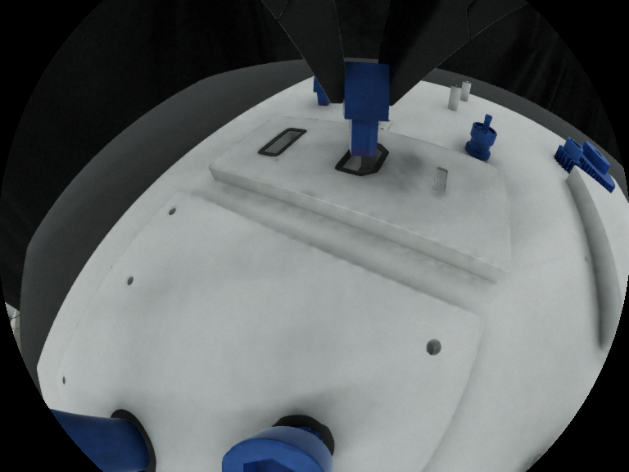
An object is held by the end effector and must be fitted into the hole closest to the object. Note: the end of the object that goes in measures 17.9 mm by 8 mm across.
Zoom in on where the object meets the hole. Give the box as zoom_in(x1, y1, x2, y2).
zoom_in(250, 50, 440, 240)
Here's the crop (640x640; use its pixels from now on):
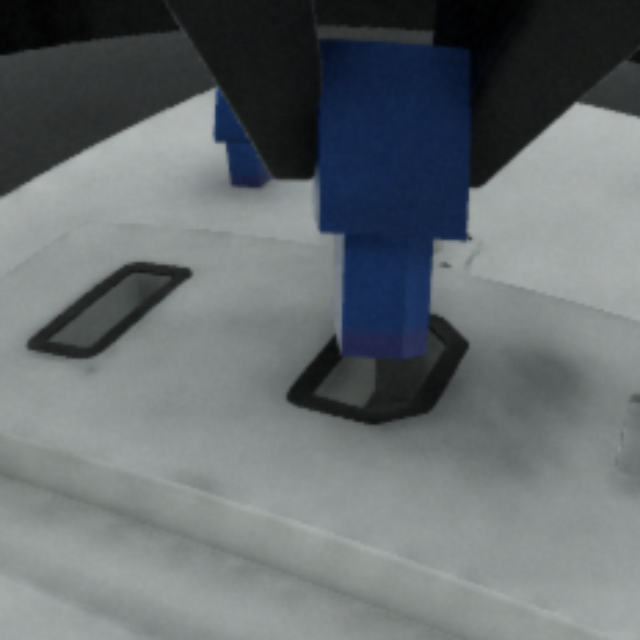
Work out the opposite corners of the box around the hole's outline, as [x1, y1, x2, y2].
[317, 312, 445, 406]
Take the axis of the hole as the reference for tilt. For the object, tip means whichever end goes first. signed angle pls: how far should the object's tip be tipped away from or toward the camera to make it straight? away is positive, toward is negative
+19°
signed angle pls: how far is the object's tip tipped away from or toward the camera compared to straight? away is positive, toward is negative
-19°
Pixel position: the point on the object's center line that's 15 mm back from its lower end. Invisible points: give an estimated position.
(380, 184)
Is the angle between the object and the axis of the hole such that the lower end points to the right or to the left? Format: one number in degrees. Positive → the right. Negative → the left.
-1
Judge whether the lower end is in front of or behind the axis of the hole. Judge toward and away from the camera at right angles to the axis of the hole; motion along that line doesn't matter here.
In front
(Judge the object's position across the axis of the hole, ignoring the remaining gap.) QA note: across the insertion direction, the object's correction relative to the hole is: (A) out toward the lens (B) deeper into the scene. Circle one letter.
B
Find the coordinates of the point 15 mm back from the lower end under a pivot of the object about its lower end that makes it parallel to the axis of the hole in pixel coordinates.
(376, 194)
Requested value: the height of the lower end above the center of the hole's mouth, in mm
5 mm
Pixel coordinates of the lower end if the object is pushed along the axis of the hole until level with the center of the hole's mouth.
(375, 379)
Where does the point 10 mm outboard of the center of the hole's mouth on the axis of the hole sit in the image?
(389, 276)
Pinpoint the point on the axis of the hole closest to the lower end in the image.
(389, 316)
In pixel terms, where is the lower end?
(376, 336)
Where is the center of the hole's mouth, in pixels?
(388, 358)
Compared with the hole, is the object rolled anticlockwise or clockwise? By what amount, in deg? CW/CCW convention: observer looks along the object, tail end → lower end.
Anticlockwise, 25 degrees
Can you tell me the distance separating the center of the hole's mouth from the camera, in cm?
8.0 cm
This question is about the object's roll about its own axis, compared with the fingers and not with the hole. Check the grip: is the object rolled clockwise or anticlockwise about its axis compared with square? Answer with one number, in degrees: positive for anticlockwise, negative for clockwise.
-2
